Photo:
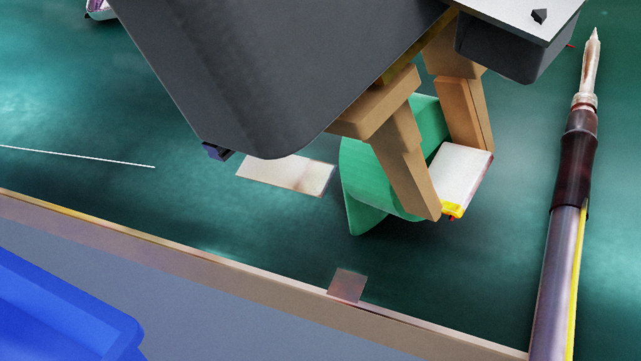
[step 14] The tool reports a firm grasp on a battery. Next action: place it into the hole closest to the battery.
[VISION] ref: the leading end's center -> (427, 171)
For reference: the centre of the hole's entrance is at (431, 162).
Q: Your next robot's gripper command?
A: Turn the battery 16 degrees clockwise, as seen from its back end. Move the battery 4.1 mm up in the image and 1.3 mm away from the camera. Then slide it straight in.
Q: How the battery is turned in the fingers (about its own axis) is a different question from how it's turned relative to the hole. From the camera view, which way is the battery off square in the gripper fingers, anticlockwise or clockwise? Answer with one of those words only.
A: anticlockwise
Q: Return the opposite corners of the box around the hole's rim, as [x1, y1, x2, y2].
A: [407, 132, 454, 192]
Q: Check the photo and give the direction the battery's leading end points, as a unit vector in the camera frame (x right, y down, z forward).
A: [-0.70, -0.26, 0.67]
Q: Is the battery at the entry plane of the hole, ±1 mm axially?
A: yes
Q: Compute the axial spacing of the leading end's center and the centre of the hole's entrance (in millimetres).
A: 0.5
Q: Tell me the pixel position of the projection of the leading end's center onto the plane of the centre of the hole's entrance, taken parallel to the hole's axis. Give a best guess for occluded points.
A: (426, 171)
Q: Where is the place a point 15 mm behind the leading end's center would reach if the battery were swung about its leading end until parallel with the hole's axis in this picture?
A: (460, 182)
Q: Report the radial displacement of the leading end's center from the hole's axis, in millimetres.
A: 4.3
